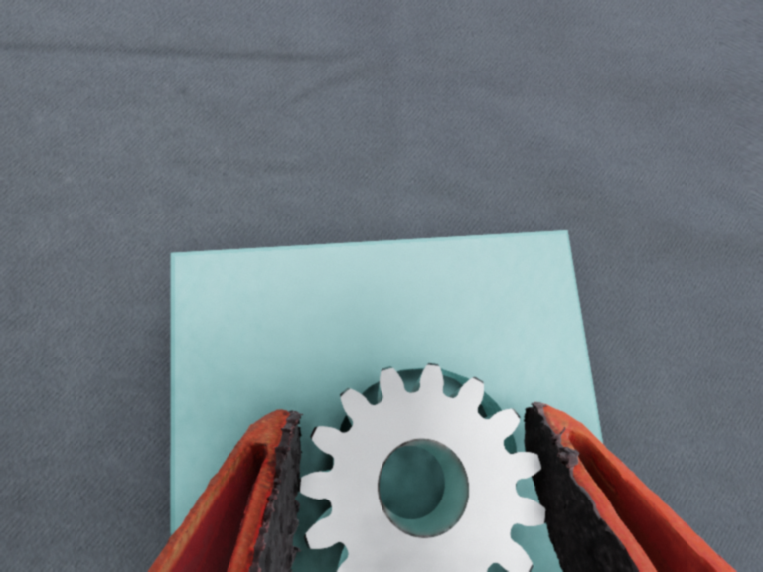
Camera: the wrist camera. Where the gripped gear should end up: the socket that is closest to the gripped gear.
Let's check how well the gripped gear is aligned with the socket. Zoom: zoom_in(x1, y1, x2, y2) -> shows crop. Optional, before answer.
zoom_in(210, 182, 600, 572)
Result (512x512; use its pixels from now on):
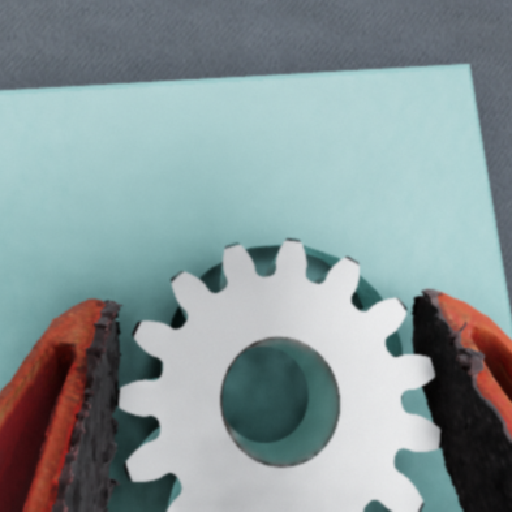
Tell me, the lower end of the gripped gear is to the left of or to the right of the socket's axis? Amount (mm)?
left, 4.4 mm
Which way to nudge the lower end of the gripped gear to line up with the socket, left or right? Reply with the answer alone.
right
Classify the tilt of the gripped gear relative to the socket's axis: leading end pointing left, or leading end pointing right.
right
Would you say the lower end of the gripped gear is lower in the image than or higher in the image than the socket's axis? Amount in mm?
lower, 3.4 mm
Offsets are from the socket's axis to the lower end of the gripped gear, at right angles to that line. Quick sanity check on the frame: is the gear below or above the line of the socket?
Below
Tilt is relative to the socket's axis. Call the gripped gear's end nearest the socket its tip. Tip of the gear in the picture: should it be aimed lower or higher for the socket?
higher
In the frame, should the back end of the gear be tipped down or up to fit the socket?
down
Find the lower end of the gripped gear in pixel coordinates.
(263, 393)
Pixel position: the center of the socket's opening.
(284, 367)
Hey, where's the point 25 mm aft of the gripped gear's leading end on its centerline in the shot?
(279, 399)
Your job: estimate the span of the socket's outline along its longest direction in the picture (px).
257 px
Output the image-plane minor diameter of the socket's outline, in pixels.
239 px
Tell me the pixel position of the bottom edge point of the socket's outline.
(287, 502)
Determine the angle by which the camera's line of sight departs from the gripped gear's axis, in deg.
5.1°
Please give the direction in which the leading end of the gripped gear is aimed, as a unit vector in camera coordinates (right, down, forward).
[-0.03, 0.35, 0.94]
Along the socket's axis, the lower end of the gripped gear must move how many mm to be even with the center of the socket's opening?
Unclear when looking along the axis: roughly 0 to 6 mm. A look from the side would help.
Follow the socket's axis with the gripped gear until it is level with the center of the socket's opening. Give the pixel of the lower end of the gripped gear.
(260, 388)
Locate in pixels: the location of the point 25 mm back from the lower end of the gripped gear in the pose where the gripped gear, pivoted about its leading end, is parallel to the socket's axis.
(291, 433)
